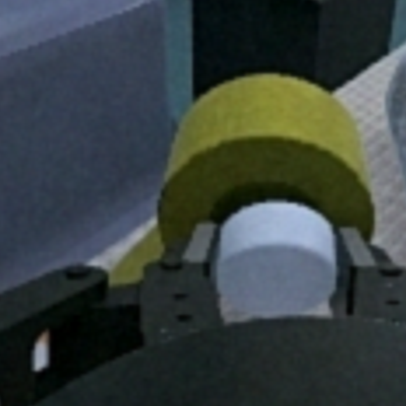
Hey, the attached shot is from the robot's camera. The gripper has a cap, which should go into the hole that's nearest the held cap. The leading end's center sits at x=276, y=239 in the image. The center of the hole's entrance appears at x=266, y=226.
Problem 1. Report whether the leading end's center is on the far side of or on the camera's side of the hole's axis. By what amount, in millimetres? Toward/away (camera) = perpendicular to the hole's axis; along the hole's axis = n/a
camera's side, 1.7 mm
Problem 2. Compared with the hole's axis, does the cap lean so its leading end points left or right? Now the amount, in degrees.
left, 1°
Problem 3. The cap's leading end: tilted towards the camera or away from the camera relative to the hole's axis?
towards
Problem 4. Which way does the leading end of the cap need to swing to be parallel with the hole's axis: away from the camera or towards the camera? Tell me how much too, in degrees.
away, 7°
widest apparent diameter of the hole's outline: 115 px
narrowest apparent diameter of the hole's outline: 87 px
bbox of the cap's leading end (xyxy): [219, 199, 333, 275]
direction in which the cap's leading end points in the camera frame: [-0.02, -0.63, 0.78]
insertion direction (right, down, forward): [-0.02, -0.53, 0.85]
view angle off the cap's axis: 49°
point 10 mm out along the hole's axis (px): x=265, y=250
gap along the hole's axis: 7.4 mm
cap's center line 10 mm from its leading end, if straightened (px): x=276, y=265
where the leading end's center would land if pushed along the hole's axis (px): x=277, y=221
